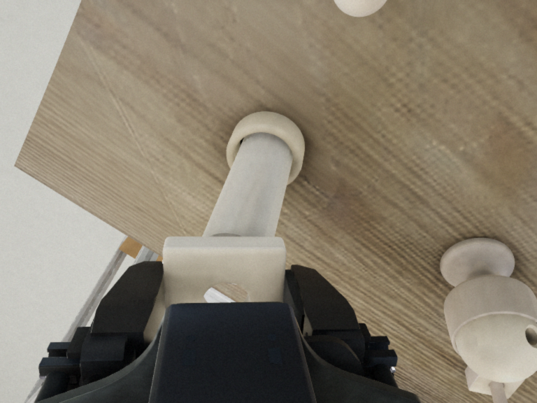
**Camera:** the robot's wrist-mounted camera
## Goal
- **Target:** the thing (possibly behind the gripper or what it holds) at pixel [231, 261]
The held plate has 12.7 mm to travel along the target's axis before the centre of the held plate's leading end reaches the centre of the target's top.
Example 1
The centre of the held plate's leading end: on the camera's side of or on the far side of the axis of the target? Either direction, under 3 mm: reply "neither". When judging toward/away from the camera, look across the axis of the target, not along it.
neither
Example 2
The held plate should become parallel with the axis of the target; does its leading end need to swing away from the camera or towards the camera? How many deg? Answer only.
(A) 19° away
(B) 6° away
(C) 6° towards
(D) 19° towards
D
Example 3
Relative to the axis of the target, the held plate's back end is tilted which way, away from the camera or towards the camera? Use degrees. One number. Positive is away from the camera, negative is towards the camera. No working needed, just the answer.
-19
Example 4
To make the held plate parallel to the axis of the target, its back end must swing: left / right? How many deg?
left, 10°
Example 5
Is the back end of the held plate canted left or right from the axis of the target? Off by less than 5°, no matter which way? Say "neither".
right
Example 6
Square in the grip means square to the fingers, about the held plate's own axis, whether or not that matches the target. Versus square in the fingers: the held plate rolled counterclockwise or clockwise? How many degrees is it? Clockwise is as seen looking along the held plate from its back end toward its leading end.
counterclockwise, 1°
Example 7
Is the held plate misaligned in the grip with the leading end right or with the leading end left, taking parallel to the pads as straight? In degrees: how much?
0°
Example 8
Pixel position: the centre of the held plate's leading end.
(224,288)
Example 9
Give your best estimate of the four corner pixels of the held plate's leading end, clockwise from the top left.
(165,235), (283,234), (277,335), (169,339)
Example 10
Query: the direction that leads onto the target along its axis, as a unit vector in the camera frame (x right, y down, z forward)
[0.15, -0.60, 0.78]
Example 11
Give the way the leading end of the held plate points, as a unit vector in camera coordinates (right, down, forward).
[-0.10, -0.37, 0.92]
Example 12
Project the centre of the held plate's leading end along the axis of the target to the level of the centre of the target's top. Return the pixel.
(231,265)
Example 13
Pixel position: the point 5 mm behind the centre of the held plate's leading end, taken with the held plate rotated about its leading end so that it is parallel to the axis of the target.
(221,298)
